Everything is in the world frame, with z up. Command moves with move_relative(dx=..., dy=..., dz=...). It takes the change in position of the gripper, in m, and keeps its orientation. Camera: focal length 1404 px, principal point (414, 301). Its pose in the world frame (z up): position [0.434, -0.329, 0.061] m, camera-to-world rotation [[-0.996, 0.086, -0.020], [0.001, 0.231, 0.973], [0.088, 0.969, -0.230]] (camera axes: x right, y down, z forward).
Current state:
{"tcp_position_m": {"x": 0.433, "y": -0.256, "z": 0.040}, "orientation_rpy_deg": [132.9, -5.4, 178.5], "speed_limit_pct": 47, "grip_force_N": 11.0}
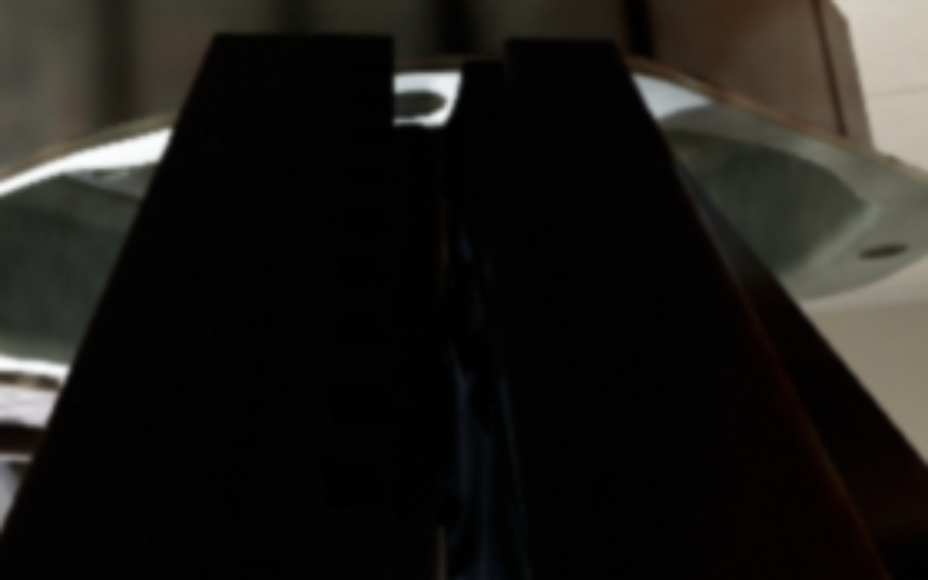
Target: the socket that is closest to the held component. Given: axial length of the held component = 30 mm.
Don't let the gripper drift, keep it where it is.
move_relative(dx=0.000, dy=0.000, dz=0.000)
